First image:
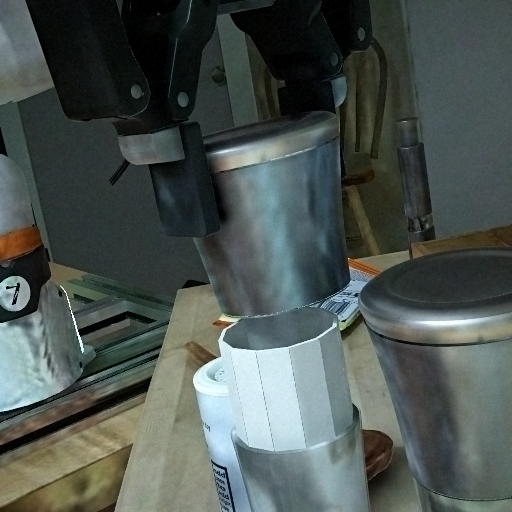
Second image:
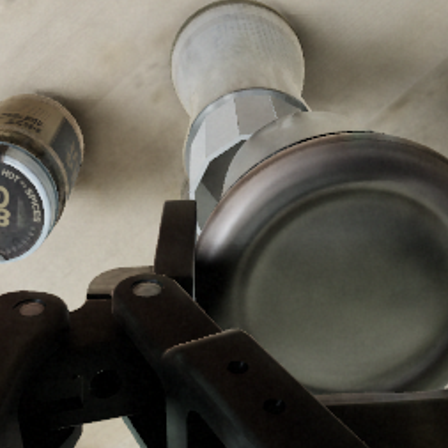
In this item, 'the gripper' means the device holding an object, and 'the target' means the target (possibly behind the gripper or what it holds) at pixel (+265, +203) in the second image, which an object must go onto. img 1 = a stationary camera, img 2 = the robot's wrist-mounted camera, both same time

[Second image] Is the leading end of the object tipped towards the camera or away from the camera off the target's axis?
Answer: away
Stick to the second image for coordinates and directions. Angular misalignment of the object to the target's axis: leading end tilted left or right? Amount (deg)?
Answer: left, 1.3 deg
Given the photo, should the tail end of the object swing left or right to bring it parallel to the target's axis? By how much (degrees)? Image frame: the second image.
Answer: left, 1.3 deg
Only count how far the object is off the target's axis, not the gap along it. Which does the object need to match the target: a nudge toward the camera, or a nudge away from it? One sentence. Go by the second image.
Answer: It needs a nudge away from the camera.
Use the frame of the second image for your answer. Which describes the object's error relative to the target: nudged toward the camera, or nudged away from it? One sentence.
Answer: It's nudged toward the camera.
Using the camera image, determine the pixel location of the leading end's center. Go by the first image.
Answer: (285, 295)
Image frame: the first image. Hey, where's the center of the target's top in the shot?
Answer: (278, 327)
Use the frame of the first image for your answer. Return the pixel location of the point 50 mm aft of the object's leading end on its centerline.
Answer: (253, 161)
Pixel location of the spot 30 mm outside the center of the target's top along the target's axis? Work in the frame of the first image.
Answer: (263, 246)
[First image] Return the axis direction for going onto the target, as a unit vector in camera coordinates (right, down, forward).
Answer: [0.18, 0.95, 0.26]
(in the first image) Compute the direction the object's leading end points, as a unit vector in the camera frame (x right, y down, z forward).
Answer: [0.23, 0.95, 0.20]
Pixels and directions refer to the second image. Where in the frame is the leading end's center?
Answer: (311, 197)
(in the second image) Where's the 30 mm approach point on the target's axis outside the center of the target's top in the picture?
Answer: (275, 254)
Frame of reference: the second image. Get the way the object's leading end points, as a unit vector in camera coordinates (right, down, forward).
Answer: [0.05, -0.30, 0.95]
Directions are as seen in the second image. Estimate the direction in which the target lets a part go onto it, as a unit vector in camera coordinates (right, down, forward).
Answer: [0.05, -0.37, 0.93]
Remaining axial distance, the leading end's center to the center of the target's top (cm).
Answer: 0.8 cm
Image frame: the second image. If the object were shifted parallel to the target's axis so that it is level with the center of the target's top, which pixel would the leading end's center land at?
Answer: (308, 186)
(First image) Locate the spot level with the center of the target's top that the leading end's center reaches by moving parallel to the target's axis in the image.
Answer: (289, 314)
